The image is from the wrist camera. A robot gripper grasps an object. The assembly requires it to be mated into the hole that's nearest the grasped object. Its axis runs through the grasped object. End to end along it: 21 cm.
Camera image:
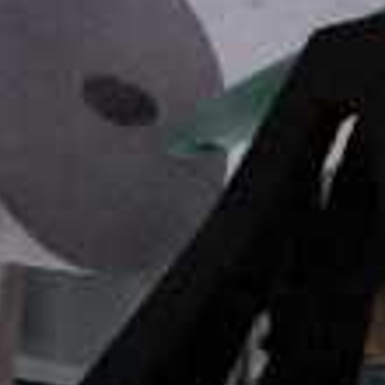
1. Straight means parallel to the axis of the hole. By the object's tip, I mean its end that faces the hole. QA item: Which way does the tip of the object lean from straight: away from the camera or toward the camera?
The tip leans 7° toward the camera.
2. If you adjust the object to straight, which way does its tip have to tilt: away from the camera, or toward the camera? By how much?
Away from the camera, 7 degrees
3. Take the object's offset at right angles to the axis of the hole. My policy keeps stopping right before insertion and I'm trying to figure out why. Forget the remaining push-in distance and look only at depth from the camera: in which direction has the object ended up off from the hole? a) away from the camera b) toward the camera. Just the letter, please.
a
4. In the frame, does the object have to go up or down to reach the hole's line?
It has to go up in the frame.
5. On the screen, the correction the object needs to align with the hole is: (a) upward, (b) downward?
(a) upward
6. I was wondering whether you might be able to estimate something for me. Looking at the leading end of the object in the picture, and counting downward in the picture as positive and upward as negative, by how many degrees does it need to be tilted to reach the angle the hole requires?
-13°
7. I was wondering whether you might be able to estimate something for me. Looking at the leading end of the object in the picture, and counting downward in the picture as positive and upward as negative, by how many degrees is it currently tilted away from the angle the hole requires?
+13°
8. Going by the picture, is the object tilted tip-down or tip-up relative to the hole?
tip-down
